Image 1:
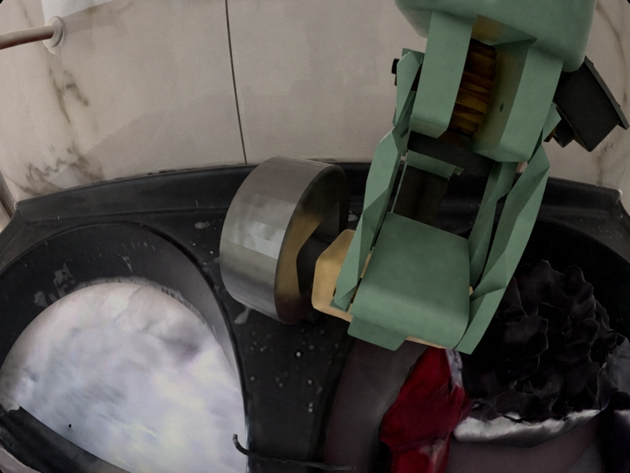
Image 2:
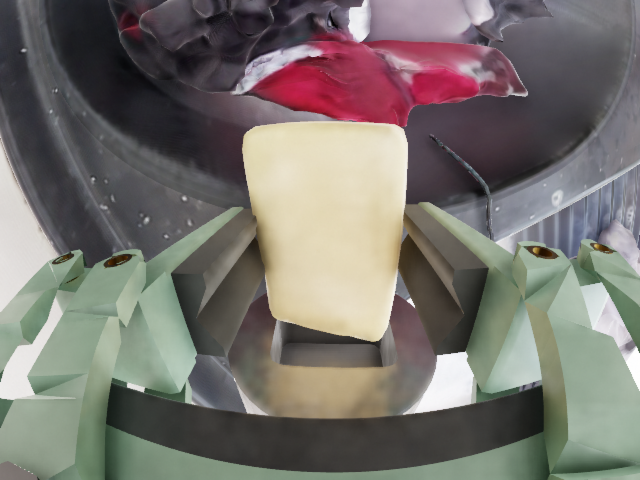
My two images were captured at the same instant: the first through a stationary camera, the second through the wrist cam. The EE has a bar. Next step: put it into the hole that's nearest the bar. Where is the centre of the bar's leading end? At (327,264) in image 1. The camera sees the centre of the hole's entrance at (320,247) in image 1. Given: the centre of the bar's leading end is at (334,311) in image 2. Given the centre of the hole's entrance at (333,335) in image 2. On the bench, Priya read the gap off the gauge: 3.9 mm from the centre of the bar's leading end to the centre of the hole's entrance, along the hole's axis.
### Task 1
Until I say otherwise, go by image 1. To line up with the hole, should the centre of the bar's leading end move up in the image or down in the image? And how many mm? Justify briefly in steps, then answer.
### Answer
Leading end at (327,264), hole at (320,247)
Gap along the axis ≈ 3.9 mm
Pushed straight in, it lands at (320,261)
Its miss has a component of 13.3 px down in the image
Scale that way ≈ 1.95 px/mm
Offset = 13.3 / 1.95 = 6.8 mm
Answer: up, 6.8 mm

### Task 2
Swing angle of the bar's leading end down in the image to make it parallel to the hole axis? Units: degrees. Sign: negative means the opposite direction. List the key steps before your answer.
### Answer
Leading end at (327,264)
10 mm back along its center line: (345,269)
If it were straight, that would be at (345,270)
The difference has a component of 0.7 px up in the image
At about 1.96 px/mm, that's 0.7 / 1.96 = 0.4 mm
Its rear end leans asin(0.4 / 10) = 2° that way, so its leading end points down in the image
Answer: -2

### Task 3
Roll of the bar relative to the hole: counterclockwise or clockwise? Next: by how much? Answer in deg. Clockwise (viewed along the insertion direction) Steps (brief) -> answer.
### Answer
Across its leading end, its midline runs from (324,285) to (331,240)
Matched to the hole, that would run from (327,280) to (327,244)
So it's rolled about 19° clockwise
Answer: clockwise, 19°

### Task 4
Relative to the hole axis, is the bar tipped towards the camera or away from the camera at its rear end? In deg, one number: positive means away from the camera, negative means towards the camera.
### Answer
2

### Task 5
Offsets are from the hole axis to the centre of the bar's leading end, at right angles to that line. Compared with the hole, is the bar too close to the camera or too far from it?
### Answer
Too far
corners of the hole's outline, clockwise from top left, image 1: (339,197), (338,242), (300,301), (295,254)
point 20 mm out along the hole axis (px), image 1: (358,259)
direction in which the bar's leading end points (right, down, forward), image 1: [-0.92, -0.25, 0.32]
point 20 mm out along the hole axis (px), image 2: (336,295)
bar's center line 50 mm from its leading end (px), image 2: (332,191)
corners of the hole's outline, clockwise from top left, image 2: (279,307), (386,309), (400,366), (267,364)
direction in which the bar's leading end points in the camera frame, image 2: [0.04, 0.89, 0.45]
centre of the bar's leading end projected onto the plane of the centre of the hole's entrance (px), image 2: (333,318)

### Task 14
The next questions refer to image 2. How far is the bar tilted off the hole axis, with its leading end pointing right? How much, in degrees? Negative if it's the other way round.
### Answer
3

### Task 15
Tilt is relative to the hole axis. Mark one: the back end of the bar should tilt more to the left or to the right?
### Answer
right
